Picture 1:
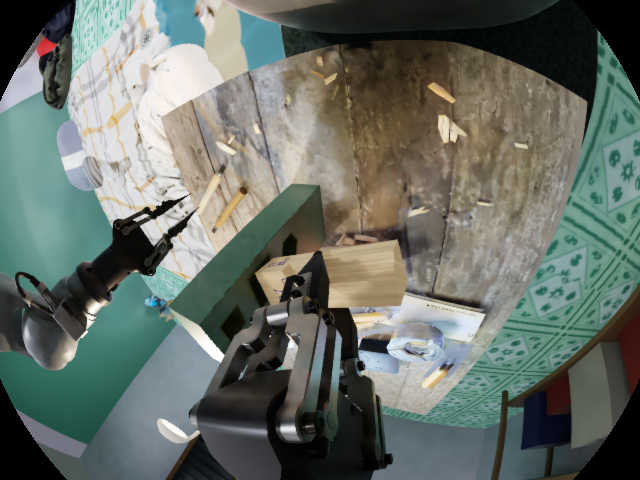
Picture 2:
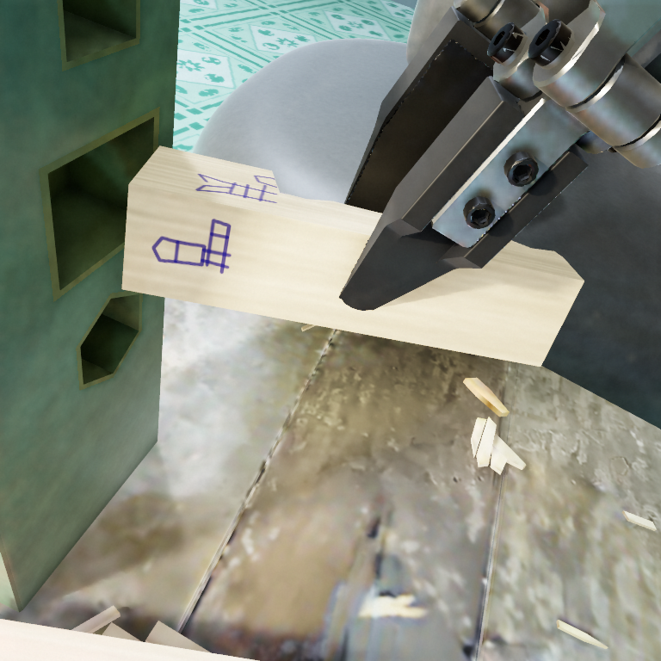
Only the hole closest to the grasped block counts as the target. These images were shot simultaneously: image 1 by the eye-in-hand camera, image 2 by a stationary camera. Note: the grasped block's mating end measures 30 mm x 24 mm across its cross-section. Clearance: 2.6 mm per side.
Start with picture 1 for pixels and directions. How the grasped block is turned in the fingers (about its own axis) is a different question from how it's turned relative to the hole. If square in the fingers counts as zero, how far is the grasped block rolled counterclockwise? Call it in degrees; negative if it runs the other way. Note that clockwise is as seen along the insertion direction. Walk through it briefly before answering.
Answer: Across its leading end, its midline runs from (264, 265) to (280, 297)
Square in the fingers, that would run from (262, 267) to (281, 294)
So it's rolled about 11° clockwise
Answer: -11
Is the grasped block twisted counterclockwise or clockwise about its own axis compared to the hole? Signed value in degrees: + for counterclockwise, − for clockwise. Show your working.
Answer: Across its leading end, its midline runs from (264, 265) to (280, 297)
Matched to the hole, that would run from (262, 267) to (281, 294)
So it's rolled about 12° clockwise
Answer: -12
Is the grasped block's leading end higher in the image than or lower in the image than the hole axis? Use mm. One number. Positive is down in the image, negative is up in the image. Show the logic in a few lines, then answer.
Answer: Leading end at (272, 281), hole at (264, 282)
Gap along the axis ≈ 7.3 mm
Pushed straight in, it lands at (264, 279)
Its miss has a component of 2.9 px up in the image
Scale that way ≈ 1.23 px/mm
Offset = 2.9 / 1.23 = 2.4 mm
Answer: -2.4
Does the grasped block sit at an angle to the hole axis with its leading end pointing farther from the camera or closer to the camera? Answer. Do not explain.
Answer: Farther
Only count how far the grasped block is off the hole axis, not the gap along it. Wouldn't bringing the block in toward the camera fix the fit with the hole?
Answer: No
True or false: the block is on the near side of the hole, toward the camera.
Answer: True
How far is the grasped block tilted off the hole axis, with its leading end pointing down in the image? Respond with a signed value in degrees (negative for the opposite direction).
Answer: 13
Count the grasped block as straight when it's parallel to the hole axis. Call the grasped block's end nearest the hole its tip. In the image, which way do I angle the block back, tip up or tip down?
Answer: Tip up
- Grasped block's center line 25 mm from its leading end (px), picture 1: (296, 280)
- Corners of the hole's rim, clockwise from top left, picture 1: (268, 254), (278, 284), (261, 309), (248, 280)
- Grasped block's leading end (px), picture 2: (141, 213)
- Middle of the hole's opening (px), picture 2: (108, 201)
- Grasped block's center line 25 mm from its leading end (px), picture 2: (249, 236)
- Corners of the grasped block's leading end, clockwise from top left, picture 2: (159, 145), (151, 236), (121, 289), (128, 184)
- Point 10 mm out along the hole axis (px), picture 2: (146, 218)
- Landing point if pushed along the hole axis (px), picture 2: (114, 202)
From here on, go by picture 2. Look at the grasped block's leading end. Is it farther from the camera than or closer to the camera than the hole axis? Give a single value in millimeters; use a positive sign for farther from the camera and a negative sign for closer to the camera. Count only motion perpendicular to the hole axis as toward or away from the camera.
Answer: 2.5
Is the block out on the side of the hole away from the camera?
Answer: Yes
